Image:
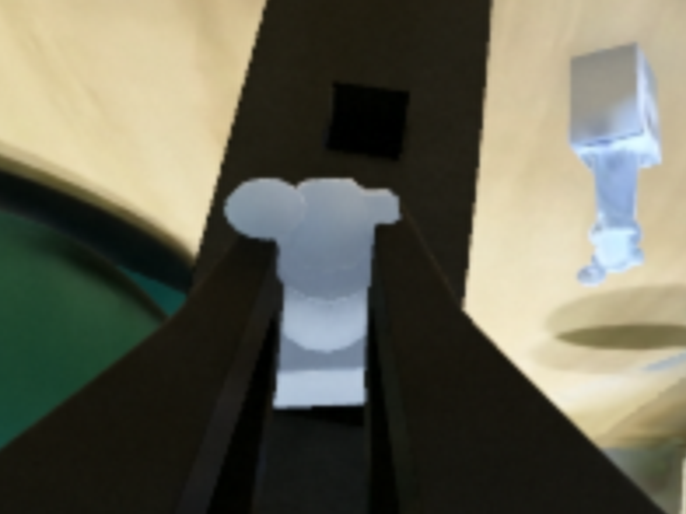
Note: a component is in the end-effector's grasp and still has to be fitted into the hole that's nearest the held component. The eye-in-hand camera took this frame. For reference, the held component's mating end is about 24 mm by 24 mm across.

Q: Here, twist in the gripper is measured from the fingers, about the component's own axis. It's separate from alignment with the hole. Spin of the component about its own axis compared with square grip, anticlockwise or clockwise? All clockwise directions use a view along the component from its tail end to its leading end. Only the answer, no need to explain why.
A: Anticlockwise
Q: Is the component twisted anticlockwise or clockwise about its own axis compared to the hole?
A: Anticlockwise
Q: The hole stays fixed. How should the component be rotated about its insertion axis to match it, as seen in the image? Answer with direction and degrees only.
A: clockwise 13 degrees
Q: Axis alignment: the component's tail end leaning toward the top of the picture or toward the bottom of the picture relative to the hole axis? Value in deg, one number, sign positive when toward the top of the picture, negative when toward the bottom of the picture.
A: -1
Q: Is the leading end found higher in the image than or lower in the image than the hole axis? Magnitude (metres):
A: Higher, 0.0021 m
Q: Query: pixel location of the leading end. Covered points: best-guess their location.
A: [322, 346]
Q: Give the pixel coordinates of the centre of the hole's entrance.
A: [321, 357]
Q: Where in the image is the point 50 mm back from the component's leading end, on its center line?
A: [326, 266]
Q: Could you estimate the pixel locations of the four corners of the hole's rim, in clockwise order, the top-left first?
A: [271, 288], [394, 308], [375, 429], [245, 406]
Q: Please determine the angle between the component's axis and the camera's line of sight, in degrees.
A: 13°
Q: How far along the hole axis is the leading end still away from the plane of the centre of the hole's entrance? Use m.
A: Can't tell exactly when looking along the axis: about 0.0000 to 0.0110 m. A side view would settle it.
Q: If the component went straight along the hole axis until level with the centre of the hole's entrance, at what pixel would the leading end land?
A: [322, 347]
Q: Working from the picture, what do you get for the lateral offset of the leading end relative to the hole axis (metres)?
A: 0.0021 m
